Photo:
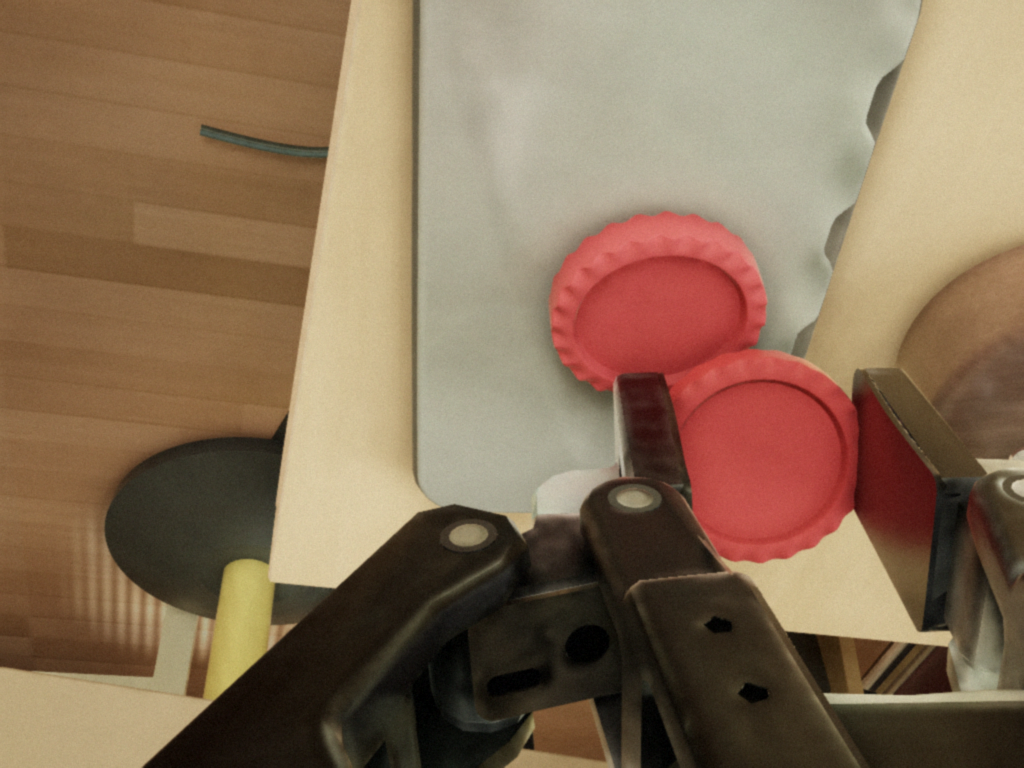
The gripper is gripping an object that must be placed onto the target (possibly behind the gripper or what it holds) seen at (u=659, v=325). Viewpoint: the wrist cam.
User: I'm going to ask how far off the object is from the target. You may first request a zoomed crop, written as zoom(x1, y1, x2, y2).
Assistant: zoom(464, 100, 1024, 660)
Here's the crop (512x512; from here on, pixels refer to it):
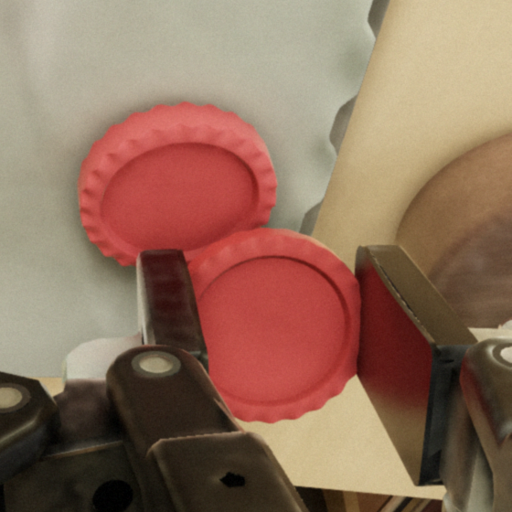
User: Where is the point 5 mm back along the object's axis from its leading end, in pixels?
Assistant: (268, 330)
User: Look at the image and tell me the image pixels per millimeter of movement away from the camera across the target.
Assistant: 4.5
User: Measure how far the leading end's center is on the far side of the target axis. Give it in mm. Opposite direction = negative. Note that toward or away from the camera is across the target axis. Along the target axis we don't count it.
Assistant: +19.9
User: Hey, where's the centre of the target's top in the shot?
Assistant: (178, 206)
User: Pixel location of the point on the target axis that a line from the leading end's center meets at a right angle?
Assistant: (188, 251)
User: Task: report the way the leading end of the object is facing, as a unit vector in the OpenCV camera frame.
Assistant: [0.03, -0.27, 0.96]
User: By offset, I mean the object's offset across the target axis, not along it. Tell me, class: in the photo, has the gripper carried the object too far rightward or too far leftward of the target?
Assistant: It has carried it too far rightward.
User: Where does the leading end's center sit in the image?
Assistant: (262, 320)
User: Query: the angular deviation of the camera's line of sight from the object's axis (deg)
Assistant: 22°
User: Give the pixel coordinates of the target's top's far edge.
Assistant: (196, 272)
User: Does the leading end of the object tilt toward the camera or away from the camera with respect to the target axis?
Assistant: Away
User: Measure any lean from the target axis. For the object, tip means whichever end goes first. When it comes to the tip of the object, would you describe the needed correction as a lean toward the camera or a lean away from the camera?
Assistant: Toward
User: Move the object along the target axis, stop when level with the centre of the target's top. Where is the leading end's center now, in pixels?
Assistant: (250, 274)
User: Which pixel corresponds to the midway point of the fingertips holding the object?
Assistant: (264, 296)
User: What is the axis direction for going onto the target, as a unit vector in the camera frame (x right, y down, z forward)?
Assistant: [-0.05, -0.71, 0.71]
